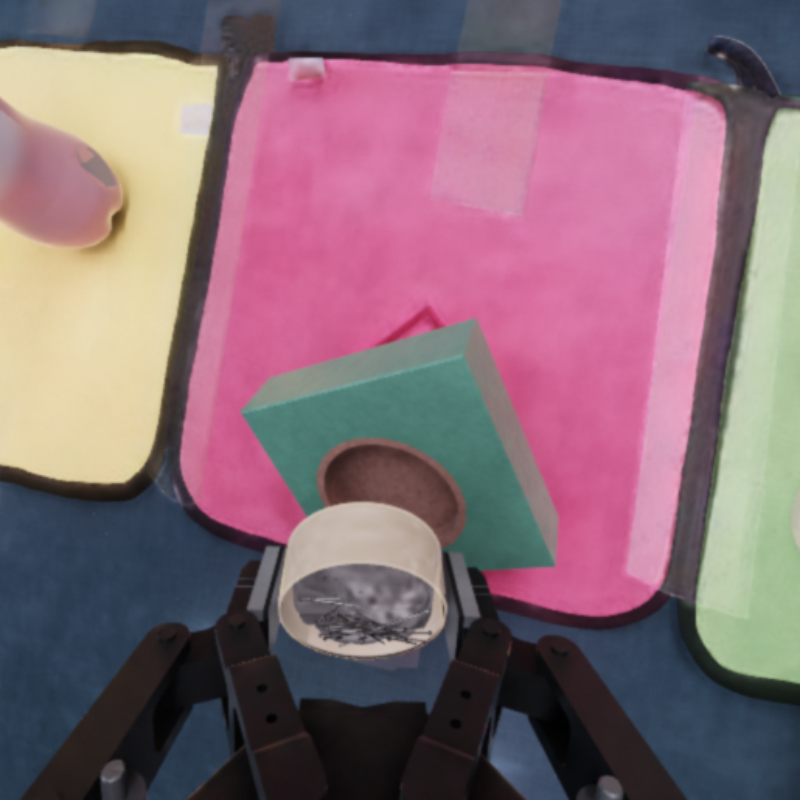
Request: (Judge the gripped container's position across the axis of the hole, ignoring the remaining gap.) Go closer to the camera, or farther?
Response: Farther.
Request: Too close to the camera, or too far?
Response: Too close.
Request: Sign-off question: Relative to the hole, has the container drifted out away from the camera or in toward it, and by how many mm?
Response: In toward the camera, 4.0 mm
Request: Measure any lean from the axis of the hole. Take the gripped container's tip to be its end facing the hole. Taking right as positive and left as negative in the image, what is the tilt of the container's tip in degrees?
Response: -18°
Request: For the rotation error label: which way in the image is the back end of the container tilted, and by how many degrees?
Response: Right, 18°
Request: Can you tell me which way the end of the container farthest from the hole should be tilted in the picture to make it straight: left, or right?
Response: Left
